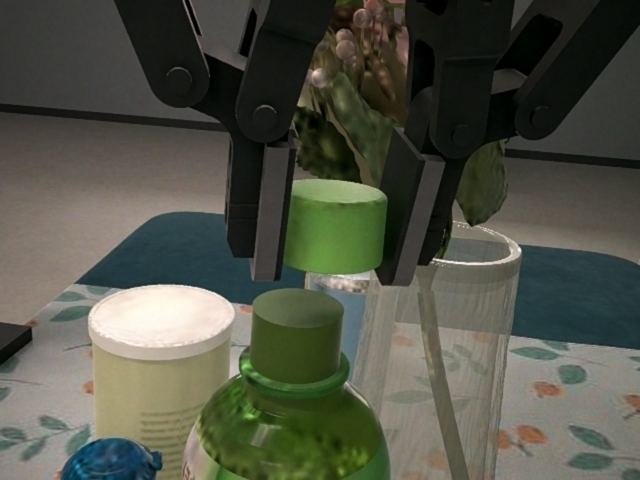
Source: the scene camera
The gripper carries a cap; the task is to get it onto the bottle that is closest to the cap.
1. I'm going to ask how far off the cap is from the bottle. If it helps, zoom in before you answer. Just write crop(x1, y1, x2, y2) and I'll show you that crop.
crop(170, 130, 450, 410)
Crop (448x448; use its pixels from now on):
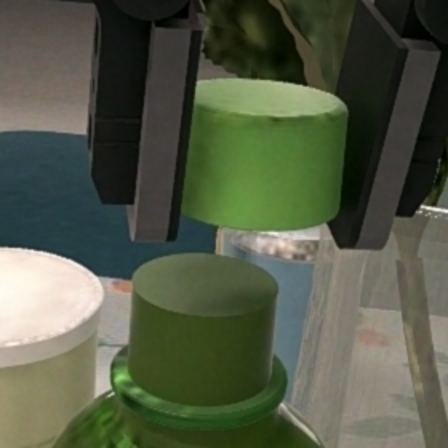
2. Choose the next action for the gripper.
Shift the cap 6.8 mm left and 3.8 mm to the far side. Then guide it straight on.
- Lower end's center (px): (251, 200)
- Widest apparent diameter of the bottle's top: 148 px
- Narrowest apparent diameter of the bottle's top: 62 px
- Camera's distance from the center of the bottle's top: 17.9 cm
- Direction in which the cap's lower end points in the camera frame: [-0.07, 0.95, 0.30]
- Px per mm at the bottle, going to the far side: 2.4
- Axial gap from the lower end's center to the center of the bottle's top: 17.4 mm
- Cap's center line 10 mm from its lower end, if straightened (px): (256, 144)
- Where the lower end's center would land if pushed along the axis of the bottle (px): (243, 294)
